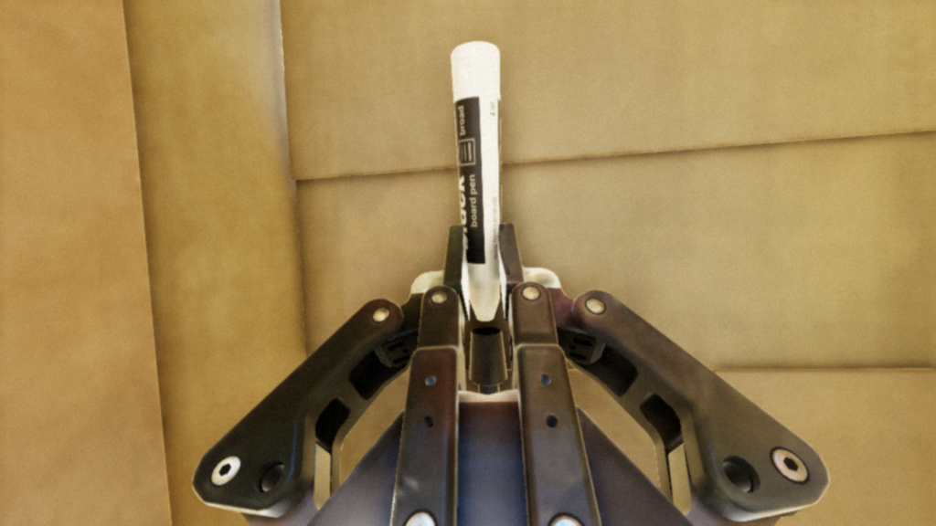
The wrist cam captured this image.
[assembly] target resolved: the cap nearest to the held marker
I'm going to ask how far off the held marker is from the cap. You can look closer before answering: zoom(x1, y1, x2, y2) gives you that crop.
zoom(420, 210, 580, 370)
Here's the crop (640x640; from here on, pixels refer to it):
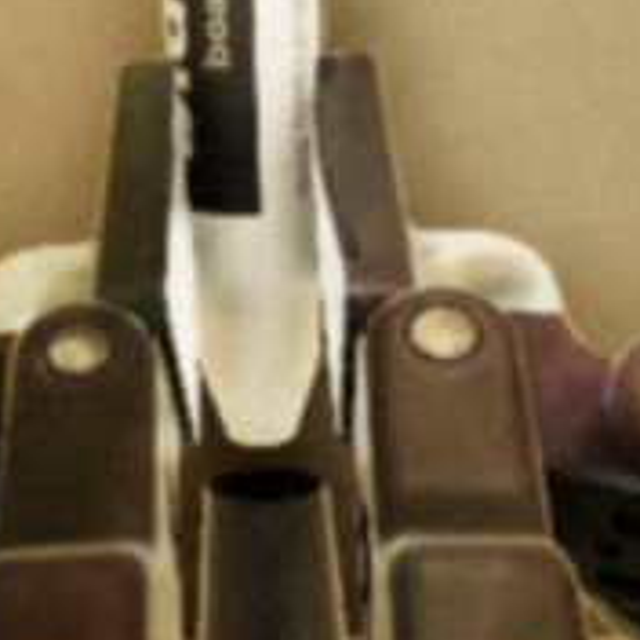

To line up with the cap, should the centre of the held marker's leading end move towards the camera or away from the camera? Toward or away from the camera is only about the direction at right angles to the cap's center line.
Away

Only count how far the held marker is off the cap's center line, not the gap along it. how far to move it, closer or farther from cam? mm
farther, 4 mm

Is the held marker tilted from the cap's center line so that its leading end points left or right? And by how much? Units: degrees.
0 deg

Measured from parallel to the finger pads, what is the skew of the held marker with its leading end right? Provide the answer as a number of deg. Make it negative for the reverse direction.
-1

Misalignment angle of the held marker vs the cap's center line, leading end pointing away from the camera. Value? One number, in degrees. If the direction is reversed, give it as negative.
12

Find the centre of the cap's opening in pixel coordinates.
(265, 486)

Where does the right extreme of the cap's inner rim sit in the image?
(325, 484)

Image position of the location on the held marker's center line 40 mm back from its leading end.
(248, 94)

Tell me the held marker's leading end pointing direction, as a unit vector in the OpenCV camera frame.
[0.05, 0.97, 0.25]

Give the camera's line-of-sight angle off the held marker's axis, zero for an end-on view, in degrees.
65 deg

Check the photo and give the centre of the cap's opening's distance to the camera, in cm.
15.0 cm

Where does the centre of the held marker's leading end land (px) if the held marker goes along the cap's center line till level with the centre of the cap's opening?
(264, 494)

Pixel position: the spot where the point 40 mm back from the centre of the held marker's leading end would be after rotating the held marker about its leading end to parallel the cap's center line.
(247, 91)
